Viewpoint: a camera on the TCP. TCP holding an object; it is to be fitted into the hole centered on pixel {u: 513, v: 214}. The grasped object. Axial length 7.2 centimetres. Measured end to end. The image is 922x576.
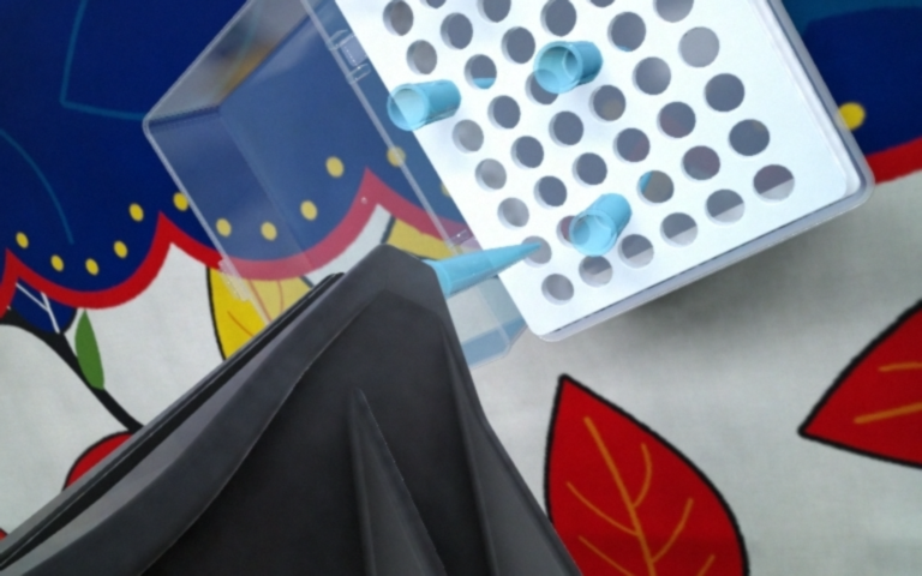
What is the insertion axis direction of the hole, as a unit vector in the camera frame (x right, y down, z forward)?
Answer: [0.39, -0.32, 0.86]

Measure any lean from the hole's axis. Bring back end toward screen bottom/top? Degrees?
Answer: Toward screen bottom, 8°

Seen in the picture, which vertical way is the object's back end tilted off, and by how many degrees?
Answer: Up, 8°

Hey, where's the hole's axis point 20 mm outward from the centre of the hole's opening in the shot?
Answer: (482, 237)

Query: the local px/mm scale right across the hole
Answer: 4.0

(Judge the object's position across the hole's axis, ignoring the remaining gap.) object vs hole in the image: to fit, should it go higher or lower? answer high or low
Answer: high

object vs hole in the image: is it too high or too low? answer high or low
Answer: low

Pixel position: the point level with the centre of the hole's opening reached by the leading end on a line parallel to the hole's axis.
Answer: (541, 243)

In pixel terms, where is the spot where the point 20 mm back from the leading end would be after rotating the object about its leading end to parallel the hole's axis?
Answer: (509, 271)

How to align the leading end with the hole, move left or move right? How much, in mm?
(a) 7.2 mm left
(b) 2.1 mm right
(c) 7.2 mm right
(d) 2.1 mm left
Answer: a

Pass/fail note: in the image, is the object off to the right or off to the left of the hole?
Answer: Off to the right

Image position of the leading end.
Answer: (538, 245)

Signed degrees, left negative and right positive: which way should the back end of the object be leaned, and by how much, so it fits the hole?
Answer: +4°

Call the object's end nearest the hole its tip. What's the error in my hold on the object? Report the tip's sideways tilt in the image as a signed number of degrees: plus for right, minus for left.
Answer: 4°

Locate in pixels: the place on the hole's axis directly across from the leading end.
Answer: (509, 216)
